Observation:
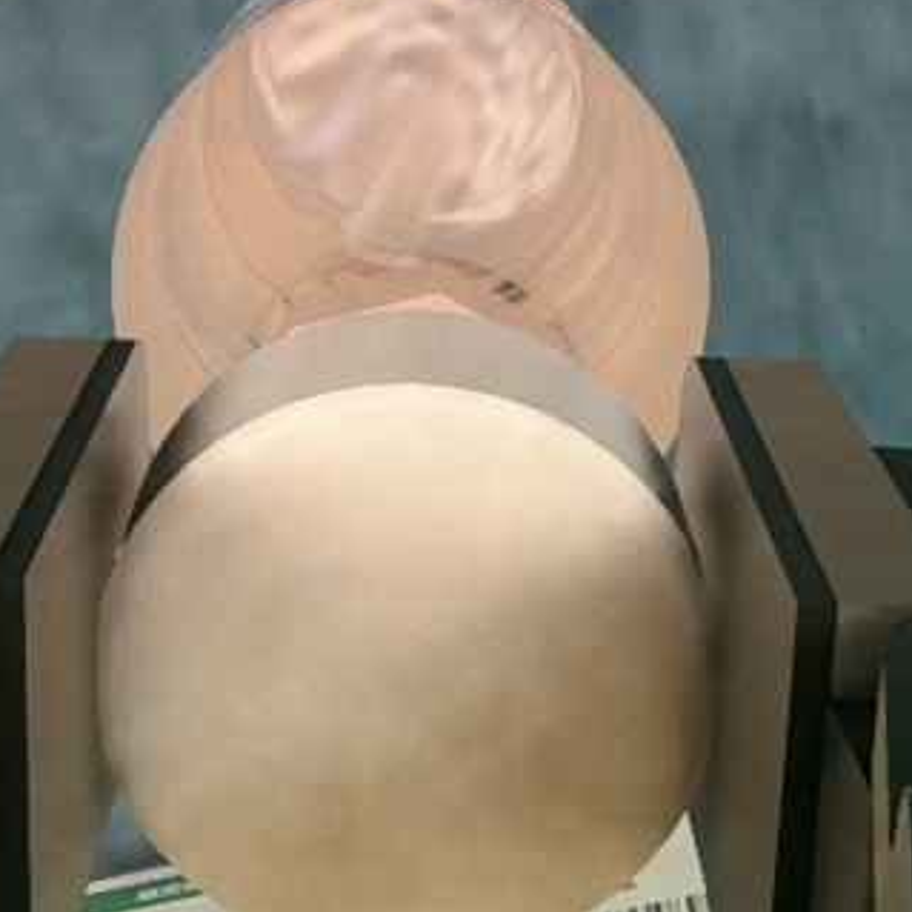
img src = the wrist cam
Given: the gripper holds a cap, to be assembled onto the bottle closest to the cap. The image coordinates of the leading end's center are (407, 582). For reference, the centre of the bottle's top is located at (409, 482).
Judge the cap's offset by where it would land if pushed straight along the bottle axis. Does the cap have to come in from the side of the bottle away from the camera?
No

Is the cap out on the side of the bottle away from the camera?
No

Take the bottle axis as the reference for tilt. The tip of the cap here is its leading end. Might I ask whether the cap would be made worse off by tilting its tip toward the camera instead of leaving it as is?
Yes

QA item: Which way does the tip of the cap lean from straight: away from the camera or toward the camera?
The tip leans 3° toward the camera.
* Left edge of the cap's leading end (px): (125, 579)
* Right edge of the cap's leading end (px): (692, 585)
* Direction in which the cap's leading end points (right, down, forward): [0.03, -0.28, 0.96]
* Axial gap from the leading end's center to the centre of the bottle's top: 25 mm
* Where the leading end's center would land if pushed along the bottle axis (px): (408, 457)
